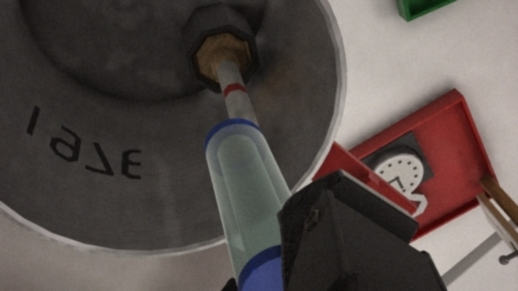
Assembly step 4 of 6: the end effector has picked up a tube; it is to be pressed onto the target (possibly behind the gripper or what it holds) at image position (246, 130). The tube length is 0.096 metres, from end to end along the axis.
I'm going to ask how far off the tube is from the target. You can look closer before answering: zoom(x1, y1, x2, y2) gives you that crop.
zoom(160, 90, 300, 230)
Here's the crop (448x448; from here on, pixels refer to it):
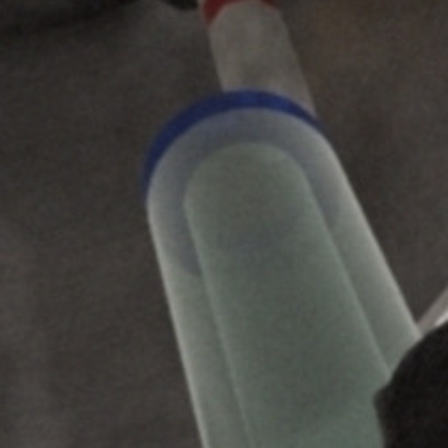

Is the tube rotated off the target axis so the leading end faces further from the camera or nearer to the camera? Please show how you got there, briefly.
Leading end at (239, 178)
50 mm back along its center line: (307, 373)
If it were straight, that would be at (301, 407)
The difference has a component of 29.7 px nearer to the camera
At about 6.38 px/mm, that's 29.7 / 6.38 = 4.7 mm
Its back end leans asin(4.7 / 50) = 5° that way, so its leading end points further from the camera
Answer: further

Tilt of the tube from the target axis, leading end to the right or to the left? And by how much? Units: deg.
2° left

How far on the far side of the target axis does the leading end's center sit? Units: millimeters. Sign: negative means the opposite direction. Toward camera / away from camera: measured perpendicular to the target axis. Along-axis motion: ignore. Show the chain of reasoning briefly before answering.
Leading end at (239, 178), target at (277, 129)
Gap along the axis ≈ 9.0 mm
Pushed straight on, it lands at (230, 145)
Its miss has a component of 1.7 px further from the camera
Scale that way ≈ 5.71 px/mm
Offset = 1.7 / 5.71 = 0.3 mm
Answer: 0.3

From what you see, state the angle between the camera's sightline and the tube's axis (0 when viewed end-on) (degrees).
29

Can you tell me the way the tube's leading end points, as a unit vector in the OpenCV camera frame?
[-0.20, -0.46, 0.87]

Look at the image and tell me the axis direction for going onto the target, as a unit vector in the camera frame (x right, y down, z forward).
[-0.19, -0.54, 0.82]

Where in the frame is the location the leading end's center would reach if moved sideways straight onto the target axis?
(287, 162)

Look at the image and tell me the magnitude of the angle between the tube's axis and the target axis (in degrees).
6
